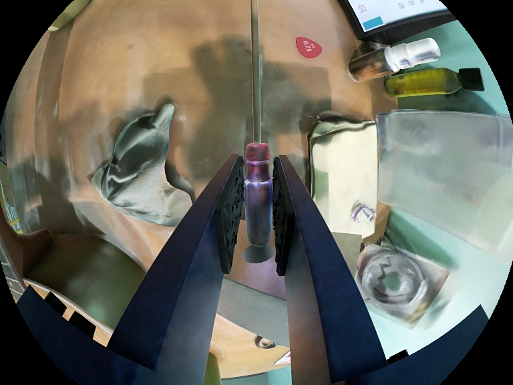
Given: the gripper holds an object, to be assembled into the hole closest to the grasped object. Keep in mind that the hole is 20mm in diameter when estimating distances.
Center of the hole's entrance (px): (258, 252)
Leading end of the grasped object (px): (259, 242)
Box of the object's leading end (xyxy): [248, 236, 269, 248]
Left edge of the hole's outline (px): (241, 255)
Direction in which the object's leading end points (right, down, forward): [0.02, 0.94, 0.35]
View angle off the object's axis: 54°
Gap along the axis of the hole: 5.9 mm
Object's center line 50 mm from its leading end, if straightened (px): (243, 158)
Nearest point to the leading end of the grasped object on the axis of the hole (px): (256, 244)
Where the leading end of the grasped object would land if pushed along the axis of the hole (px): (260, 249)
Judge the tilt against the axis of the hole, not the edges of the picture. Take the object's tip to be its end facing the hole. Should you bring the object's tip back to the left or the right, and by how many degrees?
The right, 8°
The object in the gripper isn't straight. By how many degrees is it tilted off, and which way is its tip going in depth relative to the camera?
3°, tip away from the camera
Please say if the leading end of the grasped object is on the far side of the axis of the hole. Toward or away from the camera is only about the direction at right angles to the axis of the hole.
Yes
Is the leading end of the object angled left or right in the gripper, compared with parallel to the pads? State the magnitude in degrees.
Right, 2°
